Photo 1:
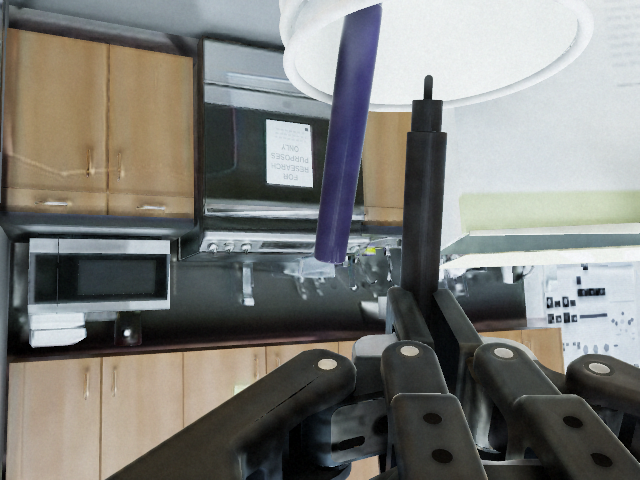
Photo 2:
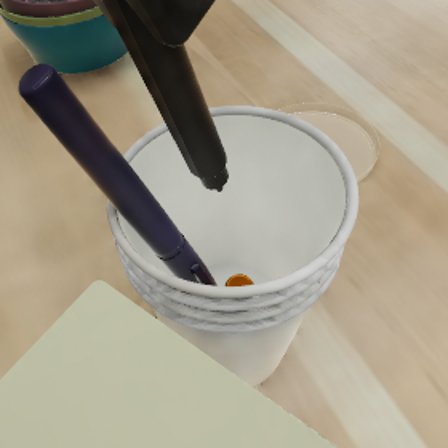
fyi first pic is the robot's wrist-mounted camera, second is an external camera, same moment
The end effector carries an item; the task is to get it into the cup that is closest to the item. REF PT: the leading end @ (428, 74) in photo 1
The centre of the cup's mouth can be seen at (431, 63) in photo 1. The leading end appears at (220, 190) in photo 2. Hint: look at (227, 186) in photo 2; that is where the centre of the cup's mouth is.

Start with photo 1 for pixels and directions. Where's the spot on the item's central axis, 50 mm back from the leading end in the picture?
(419, 253)

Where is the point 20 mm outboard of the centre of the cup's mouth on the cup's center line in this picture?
(436, 136)

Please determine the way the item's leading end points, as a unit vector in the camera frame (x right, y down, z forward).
[0.02, -0.99, -0.17]

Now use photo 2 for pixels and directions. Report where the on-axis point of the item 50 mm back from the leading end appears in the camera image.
(167, 72)

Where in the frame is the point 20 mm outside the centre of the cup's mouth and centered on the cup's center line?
(227, 137)

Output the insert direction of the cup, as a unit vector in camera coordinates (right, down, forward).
[0.12, 0.57, 0.81]

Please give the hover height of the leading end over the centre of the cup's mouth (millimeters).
1.5 mm

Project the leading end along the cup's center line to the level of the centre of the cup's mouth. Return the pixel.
(220, 193)

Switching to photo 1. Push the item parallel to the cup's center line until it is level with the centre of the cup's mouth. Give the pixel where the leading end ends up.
(428, 69)

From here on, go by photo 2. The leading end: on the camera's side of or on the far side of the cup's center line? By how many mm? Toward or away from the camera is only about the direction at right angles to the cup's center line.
Camera's side, 2.8 mm

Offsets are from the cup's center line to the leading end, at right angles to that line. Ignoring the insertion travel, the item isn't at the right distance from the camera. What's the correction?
Move it farther from the camera.

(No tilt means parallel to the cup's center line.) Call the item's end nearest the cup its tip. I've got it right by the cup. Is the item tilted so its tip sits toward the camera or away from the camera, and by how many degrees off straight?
Tip away from the camera, 10°

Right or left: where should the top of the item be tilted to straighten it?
right

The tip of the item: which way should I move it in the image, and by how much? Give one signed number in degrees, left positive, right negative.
12°
